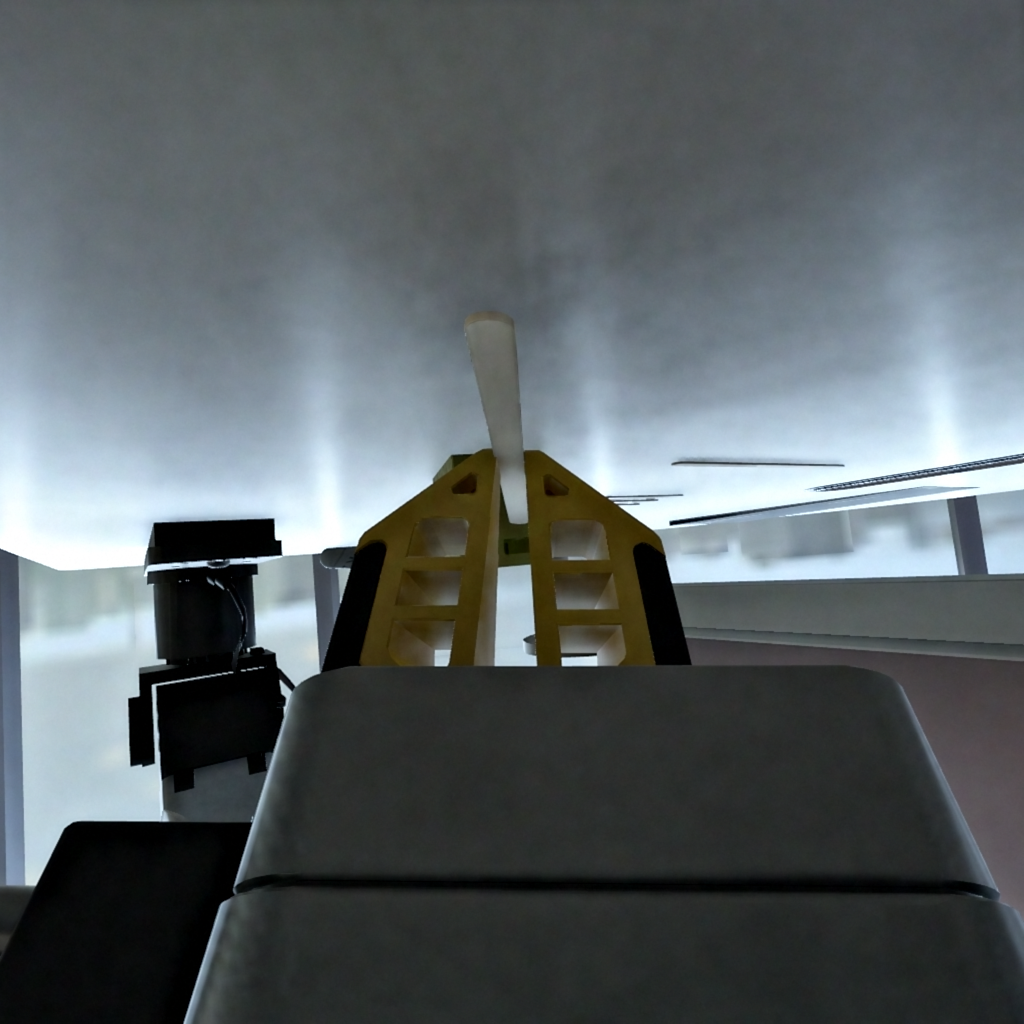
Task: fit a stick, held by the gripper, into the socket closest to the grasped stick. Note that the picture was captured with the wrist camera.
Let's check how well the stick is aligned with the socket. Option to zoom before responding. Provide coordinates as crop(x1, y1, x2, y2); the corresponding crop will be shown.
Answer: crop(470, 470, 570, 570)
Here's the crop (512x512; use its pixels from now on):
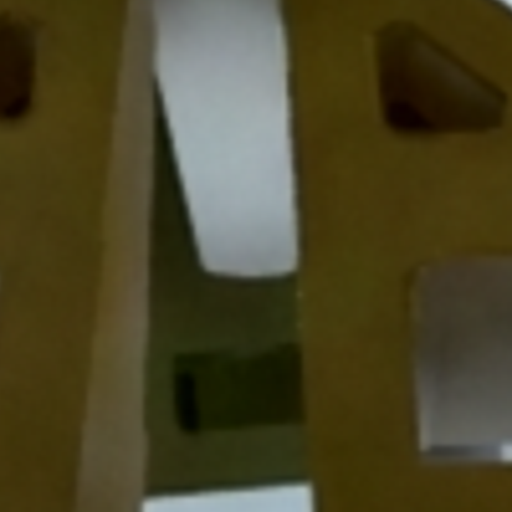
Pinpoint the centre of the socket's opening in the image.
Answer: (248, 387)
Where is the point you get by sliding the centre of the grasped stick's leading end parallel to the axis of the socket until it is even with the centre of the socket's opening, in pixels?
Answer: (240, 269)
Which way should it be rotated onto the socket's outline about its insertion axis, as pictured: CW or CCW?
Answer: CCW
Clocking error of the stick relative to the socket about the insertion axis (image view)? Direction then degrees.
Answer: CW 6 deg
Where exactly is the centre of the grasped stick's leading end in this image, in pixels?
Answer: (251, 266)
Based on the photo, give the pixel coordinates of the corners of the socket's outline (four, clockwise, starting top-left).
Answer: (170, 354), (318, 342), (325, 420), (177, 433)
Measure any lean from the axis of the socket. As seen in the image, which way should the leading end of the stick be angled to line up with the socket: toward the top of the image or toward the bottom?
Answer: top
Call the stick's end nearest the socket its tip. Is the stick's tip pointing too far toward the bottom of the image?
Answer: Yes
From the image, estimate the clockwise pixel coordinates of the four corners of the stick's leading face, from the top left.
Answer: (210, 257), (291, 257), (291, 275), (210, 275)
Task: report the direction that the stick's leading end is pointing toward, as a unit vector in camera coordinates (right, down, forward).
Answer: [0.04, 0.20, 0.98]
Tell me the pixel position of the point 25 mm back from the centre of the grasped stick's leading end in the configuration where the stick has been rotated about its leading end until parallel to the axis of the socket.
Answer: (358, 230)
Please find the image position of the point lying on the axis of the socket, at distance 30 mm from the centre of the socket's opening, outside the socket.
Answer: (378, 363)
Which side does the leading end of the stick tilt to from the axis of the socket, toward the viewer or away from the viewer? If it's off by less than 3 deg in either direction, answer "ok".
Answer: away
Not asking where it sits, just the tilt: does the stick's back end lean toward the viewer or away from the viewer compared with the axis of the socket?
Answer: toward
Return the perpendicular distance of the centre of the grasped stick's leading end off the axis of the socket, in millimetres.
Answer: 8.2 mm
